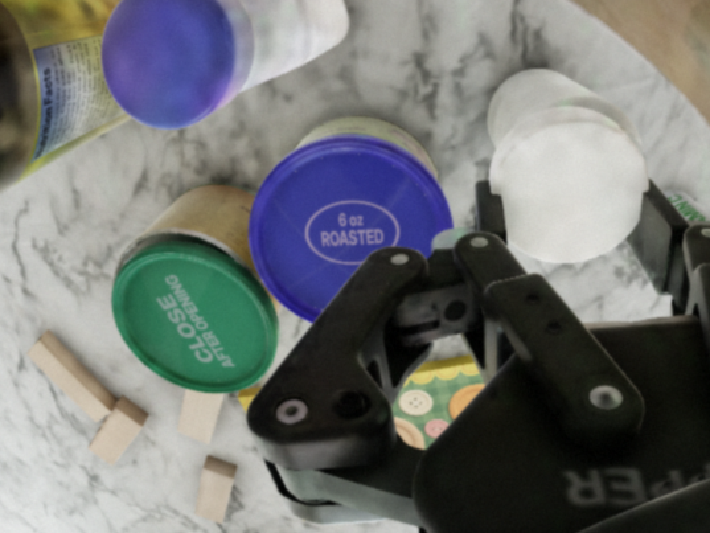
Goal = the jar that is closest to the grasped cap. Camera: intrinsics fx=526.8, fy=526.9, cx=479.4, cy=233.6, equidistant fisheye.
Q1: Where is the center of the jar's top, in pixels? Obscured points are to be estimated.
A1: [594, 179]
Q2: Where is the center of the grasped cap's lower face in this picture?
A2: [564, 177]
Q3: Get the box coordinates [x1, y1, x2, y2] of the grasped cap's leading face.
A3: [489, 106, 636, 241]
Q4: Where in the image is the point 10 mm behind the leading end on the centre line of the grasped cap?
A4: [570, 190]
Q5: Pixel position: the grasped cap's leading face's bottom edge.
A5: [559, 243]
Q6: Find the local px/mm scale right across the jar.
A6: 2.7
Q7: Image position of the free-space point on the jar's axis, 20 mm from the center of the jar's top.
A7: [613, 200]
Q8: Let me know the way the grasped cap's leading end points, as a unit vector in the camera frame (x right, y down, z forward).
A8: [-0.04, -0.48, 0.87]
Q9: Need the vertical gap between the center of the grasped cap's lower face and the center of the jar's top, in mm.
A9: 13 mm
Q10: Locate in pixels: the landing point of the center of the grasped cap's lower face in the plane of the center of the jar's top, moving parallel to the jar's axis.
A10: [554, 165]
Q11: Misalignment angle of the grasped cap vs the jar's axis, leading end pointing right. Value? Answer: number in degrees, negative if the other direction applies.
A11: 4
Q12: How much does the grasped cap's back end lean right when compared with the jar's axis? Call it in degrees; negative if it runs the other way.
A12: -4
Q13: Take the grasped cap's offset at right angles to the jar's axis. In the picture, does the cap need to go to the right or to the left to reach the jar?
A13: It needs to go to the right.
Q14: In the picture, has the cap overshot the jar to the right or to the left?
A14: It has overshot to the left.
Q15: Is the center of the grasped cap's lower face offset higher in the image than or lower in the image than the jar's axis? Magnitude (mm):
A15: higher, 5 mm
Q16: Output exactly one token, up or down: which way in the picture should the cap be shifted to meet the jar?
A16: down
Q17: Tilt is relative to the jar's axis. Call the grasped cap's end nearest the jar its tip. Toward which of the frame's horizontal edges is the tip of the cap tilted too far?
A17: Toward the top edge
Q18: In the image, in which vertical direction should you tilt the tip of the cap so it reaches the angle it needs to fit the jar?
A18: Down
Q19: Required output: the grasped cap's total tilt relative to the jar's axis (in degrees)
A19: 6°
